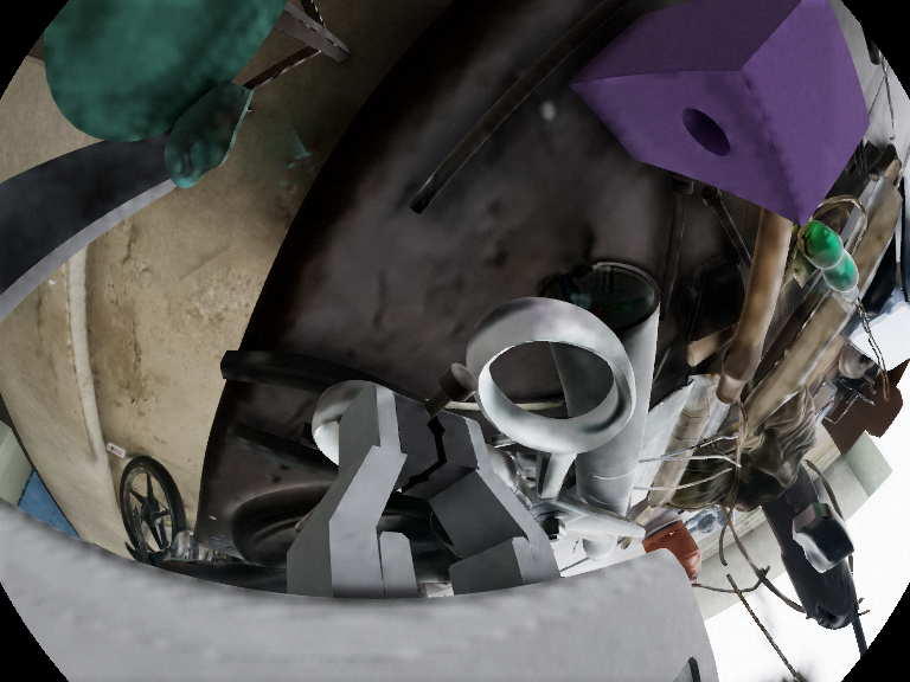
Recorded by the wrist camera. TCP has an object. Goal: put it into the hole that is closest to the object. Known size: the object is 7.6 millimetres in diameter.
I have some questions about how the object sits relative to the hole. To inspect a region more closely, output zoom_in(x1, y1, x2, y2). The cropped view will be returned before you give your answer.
zoom_in(340, 0, 860, 520)
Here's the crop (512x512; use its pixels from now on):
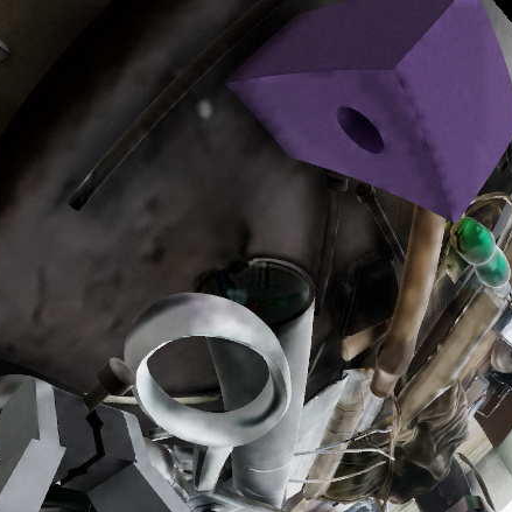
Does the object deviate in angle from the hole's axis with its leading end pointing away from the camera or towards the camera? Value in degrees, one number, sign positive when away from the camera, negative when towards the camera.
-1
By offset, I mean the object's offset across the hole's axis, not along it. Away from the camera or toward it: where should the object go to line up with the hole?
Toward it
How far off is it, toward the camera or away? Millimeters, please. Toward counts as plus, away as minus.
-1.9 mm
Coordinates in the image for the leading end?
[123, 371]
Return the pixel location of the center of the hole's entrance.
[359, 130]
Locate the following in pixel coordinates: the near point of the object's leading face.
[116, 376]
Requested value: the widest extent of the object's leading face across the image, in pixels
35
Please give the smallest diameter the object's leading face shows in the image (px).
16
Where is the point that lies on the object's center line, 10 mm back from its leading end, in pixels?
[95, 397]
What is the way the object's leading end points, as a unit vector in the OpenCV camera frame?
[0.63, -0.66, -0.41]
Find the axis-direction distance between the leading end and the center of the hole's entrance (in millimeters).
70.9
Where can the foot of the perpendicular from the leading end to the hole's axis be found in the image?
[120, 374]
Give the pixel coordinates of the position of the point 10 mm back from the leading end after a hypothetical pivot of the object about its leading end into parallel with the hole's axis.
[95, 397]
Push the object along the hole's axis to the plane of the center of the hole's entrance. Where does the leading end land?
[356, 132]
